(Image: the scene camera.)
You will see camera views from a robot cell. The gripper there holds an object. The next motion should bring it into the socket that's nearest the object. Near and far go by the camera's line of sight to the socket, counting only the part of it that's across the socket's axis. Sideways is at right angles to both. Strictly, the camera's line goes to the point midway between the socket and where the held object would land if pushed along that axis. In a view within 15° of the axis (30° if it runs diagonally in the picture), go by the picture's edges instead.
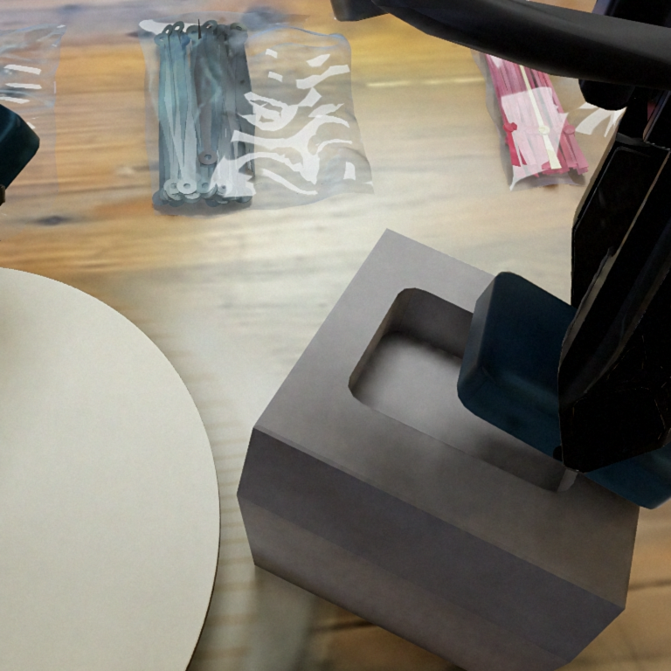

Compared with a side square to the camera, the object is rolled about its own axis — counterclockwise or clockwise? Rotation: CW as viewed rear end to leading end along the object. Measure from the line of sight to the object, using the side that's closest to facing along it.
counterclockwise
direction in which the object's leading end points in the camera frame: [-0.41, 0.64, 0.65]

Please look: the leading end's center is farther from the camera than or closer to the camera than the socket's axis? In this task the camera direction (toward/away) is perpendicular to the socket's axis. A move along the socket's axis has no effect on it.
closer

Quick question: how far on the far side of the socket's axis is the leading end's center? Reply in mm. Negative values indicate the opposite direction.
-2
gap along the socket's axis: 11 mm

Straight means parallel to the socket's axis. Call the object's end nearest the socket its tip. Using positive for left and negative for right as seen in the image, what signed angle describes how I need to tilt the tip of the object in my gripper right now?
-10°

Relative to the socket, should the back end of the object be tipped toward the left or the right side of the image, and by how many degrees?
Toward the left side, 10 degrees
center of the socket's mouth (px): (485, 383)
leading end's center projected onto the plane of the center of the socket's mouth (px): (550, 427)

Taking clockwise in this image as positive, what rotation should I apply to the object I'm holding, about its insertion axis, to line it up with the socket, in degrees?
+6°
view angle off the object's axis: 56°
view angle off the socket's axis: 47°
